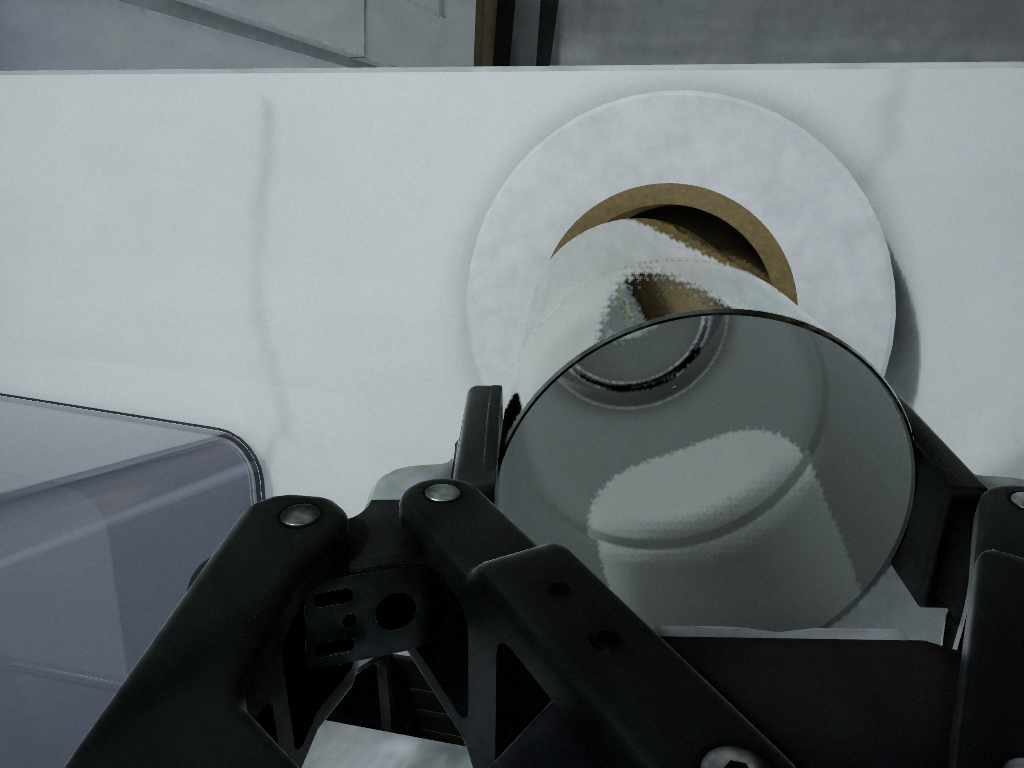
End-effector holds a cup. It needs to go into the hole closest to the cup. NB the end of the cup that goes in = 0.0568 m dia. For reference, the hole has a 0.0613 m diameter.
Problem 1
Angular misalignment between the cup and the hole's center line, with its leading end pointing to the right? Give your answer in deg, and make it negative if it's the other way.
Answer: -21
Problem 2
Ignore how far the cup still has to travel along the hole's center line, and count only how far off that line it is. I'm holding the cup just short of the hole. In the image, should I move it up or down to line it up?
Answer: down
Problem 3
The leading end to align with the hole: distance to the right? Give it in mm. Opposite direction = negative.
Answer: 6.0
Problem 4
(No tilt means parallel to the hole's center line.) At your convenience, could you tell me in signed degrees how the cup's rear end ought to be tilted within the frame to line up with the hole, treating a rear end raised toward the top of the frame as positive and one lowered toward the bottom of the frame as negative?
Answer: +12°
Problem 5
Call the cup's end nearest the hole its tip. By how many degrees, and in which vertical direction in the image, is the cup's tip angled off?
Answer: 12° up
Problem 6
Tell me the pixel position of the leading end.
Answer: (628, 313)
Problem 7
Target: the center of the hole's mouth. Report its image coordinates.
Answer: (660, 315)
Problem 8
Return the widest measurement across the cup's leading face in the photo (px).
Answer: 183 px
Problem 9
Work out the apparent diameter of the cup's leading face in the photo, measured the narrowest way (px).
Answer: 167 px
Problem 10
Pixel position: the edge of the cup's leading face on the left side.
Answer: (538, 320)
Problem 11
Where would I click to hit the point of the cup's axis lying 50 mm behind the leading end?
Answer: (656, 387)
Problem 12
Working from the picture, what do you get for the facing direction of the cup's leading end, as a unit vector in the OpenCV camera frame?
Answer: [0.00, -0.39, 0.92]
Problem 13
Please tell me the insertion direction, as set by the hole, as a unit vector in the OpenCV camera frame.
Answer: [0.38, -0.18, 0.91]
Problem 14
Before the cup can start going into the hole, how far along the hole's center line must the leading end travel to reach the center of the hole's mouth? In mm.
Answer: Unclear from nearly end-on: about 2 to 27 mm. A side view would help.
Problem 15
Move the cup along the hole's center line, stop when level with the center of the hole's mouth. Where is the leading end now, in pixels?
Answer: (639, 308)
